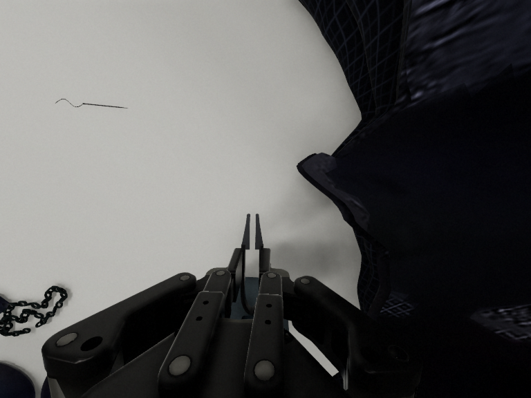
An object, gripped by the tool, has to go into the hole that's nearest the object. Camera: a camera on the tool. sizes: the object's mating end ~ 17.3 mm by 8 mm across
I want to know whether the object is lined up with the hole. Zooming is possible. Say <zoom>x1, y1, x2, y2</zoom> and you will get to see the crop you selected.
<zoom>190, 240, 310, 360</zoom>
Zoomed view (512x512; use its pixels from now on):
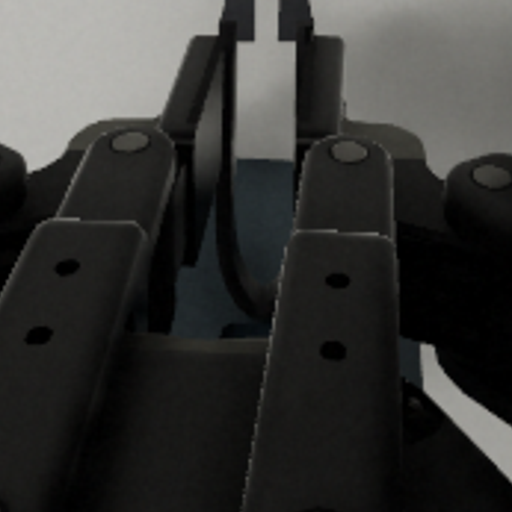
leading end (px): [262, 309]
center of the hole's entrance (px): [279, 356]
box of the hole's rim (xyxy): [209, 322, 344, 393]
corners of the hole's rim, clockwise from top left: [221, 322], [344, 329], [343, 393], [209, 385]
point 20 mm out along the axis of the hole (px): [282, 260]
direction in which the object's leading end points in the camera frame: [-0.02, 1.00, 0.01]
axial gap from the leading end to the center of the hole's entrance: 2.6 mm
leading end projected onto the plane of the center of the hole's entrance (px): [262, 321]
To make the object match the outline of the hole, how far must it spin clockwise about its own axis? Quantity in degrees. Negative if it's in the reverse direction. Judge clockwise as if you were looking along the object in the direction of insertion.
1.4
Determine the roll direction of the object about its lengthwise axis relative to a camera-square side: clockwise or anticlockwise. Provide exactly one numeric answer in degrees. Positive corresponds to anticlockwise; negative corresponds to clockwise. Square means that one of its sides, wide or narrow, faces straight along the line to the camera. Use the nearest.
-4.0
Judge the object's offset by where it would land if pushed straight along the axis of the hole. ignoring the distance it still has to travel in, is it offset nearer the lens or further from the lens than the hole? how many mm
further from the lens, 7.5 mm
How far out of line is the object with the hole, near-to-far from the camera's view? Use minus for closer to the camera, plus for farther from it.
+7.5 mm
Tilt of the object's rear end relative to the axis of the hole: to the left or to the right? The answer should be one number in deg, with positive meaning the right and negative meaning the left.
-0.4
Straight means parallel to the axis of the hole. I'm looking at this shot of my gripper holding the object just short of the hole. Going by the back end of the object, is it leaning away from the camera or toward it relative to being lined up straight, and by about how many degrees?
Away from the camera, 14.1°
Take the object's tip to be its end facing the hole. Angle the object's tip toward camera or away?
away
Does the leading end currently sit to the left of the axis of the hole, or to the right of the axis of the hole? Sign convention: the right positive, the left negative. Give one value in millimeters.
-3.3
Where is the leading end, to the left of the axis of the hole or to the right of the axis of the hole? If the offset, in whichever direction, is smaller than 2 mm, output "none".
left
